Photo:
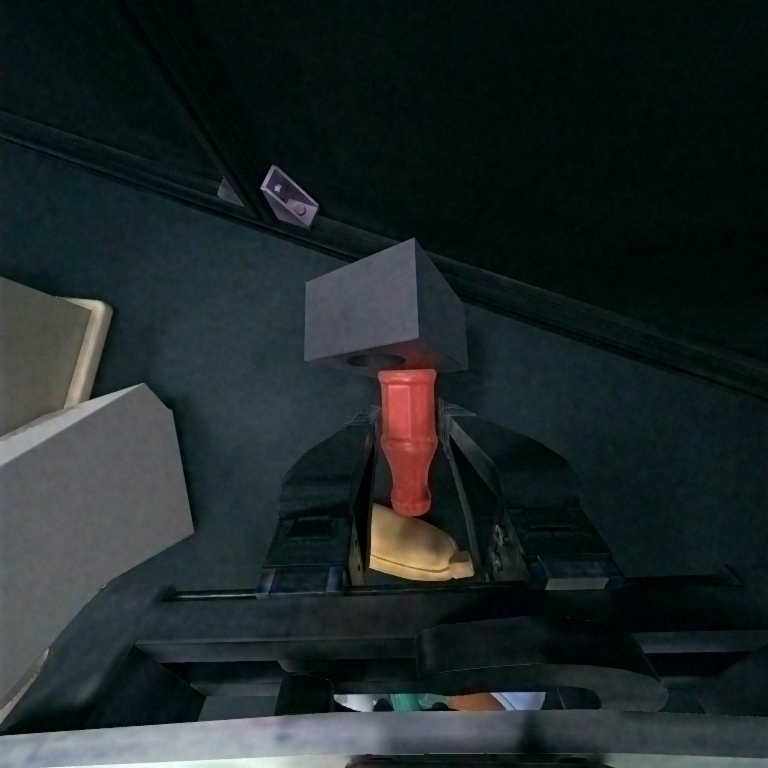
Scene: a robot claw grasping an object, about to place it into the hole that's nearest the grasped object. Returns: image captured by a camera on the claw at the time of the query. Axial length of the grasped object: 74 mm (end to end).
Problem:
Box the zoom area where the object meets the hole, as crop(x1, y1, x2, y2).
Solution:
crop(310, 280, 600, 570)
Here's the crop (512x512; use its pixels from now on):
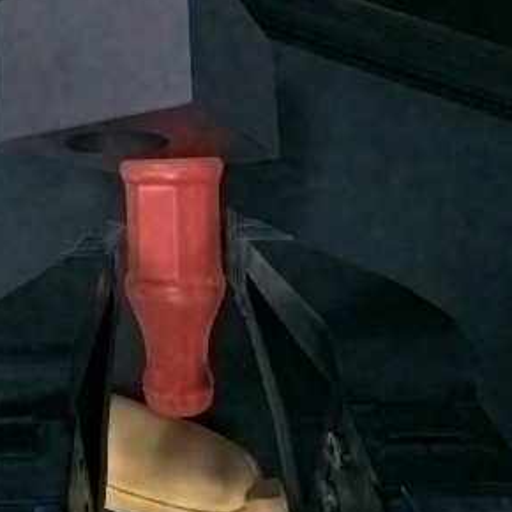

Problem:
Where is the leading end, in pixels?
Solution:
(170, 158)

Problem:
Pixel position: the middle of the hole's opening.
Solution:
(116, 143)

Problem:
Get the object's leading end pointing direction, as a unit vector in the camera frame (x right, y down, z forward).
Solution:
[-0.04, -1.00, -0.05]

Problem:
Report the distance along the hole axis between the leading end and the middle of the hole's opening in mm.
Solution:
5 mm

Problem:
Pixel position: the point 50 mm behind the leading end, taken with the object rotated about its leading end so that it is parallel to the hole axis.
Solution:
(177, 332)

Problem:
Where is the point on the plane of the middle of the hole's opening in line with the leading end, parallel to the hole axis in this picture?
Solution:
(170, 141)

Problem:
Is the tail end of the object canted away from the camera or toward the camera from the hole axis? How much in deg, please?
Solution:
Away, 12°

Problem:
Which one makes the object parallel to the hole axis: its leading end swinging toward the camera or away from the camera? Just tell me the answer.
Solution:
Away

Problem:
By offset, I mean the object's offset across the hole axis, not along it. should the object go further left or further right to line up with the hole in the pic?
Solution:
further left

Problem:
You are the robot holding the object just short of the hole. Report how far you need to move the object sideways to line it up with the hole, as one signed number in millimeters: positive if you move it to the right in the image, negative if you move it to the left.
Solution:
-16 mm
